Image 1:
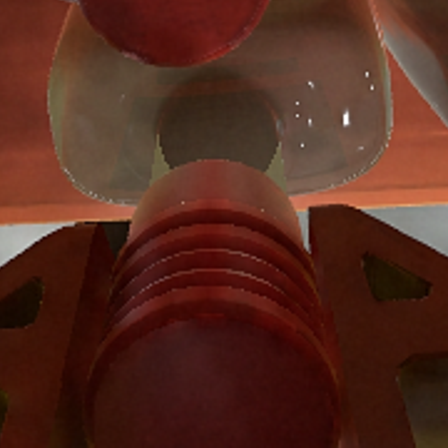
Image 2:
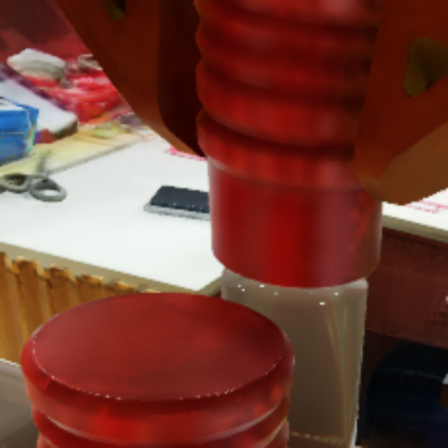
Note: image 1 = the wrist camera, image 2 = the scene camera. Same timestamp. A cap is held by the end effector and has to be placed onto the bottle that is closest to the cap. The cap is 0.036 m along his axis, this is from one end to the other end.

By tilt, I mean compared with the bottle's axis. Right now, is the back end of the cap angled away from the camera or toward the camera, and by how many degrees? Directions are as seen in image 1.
Toward the camera, 2 degrees
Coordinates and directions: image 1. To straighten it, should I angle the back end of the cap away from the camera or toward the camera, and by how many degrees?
Away from the camera, 2 degrees
